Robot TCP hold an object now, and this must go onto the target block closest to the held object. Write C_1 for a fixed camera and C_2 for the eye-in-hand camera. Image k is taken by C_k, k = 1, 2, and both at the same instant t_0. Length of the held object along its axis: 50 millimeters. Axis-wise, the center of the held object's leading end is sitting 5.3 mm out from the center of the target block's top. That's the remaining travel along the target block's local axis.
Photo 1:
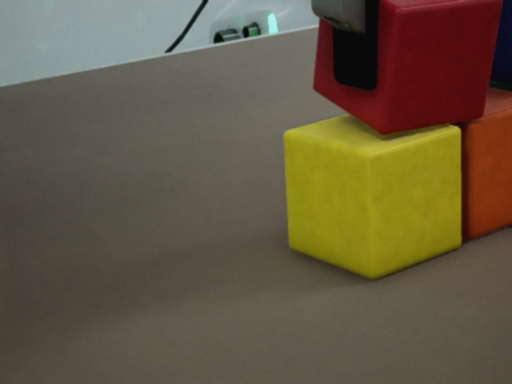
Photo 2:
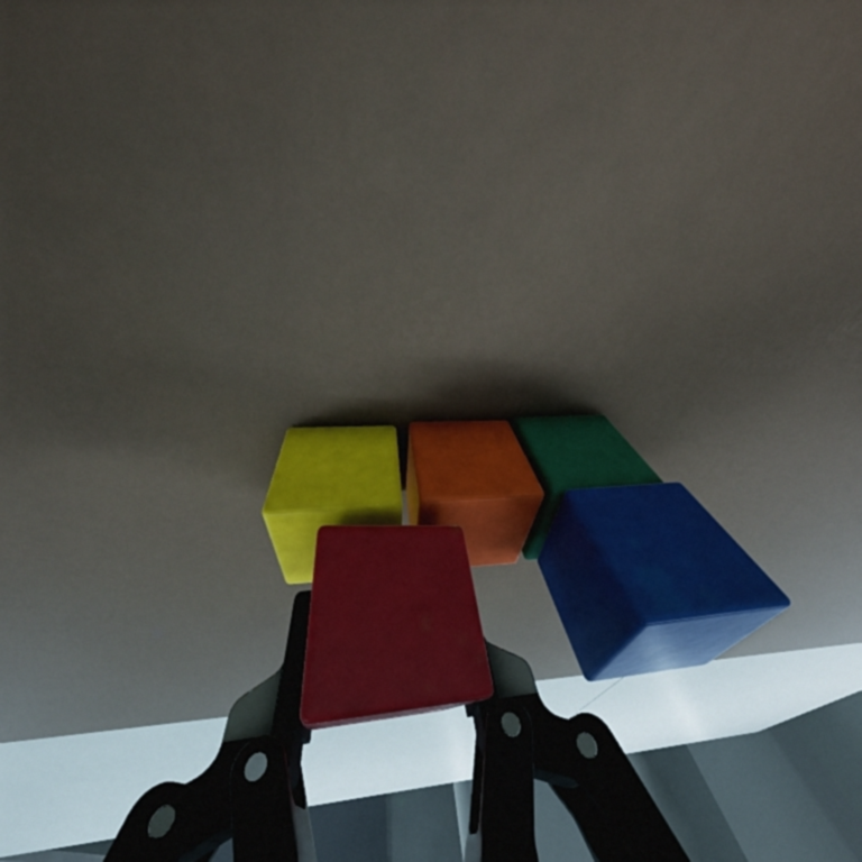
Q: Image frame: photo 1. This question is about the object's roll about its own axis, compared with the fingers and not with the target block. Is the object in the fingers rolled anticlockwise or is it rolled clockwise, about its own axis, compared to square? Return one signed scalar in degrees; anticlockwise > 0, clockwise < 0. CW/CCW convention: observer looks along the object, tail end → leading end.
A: -10
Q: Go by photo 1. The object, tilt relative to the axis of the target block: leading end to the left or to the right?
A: Left
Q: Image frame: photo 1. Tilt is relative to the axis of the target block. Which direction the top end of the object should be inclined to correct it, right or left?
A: It should be inclined to the left.
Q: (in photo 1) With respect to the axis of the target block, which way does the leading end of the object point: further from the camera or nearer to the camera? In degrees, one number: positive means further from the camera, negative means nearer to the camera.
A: 8
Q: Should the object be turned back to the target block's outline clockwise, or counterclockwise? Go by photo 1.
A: counterclockwise
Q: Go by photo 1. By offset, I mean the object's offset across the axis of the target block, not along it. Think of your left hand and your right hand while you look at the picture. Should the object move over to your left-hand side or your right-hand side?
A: It should move over to the left-hand side.
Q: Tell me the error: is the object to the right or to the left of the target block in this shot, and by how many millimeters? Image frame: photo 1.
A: To the right, 10.0 millimeters
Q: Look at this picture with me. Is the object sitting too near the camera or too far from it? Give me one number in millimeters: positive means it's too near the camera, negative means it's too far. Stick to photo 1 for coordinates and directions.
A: -15.0 mm
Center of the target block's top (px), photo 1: (371, 128)
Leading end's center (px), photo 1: (396, 104)
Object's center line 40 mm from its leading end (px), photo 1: (409, 7)
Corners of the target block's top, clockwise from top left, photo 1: (281, 130), (373, 106), (462, 126), (369, 154)
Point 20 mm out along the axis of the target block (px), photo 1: (369, 77)
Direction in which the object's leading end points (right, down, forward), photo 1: [-0.07, 0.89, 0.44]
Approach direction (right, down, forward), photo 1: [0.06, 0.95, 0.31]
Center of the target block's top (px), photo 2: (339, 549)
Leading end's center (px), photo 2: (384, 552)
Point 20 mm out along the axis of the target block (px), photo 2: (335, 598)
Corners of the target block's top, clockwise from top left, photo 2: (259, 513), (402, 505), (399, 576), (285, 586)
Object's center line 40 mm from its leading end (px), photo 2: (388, 676)
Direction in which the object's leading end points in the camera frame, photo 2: [-0.12, -0.76, 0.64]
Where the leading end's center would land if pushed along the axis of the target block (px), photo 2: (383, 540)
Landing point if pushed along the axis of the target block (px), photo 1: (396, 117)
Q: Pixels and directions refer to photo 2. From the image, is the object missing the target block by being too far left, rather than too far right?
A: No
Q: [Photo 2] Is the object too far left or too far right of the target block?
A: right
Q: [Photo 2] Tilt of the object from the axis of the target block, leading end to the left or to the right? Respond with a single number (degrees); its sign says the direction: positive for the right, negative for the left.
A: -1
